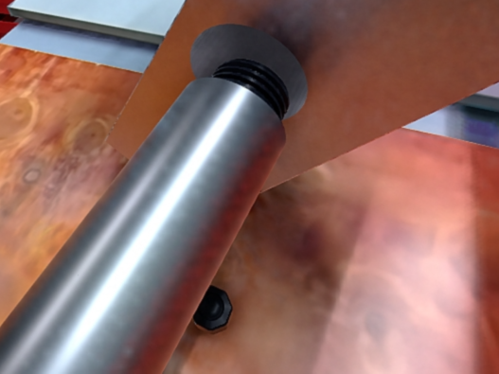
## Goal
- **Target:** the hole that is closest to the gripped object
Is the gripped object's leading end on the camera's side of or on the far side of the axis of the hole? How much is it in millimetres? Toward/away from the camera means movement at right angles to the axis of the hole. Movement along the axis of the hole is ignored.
1.3 mm to the camera's side

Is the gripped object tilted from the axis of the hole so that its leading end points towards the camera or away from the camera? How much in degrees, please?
3.8° towards

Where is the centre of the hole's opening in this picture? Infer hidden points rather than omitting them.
(244,76)

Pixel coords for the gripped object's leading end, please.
(253,85)

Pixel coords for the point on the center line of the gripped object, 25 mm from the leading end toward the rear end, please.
(202,163)

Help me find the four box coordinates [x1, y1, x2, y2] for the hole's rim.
[190, 23, 307, 121]

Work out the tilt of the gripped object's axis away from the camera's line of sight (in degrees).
51.8

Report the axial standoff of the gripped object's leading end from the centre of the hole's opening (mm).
2.2

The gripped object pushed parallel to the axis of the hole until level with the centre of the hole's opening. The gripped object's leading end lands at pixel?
(257,80)
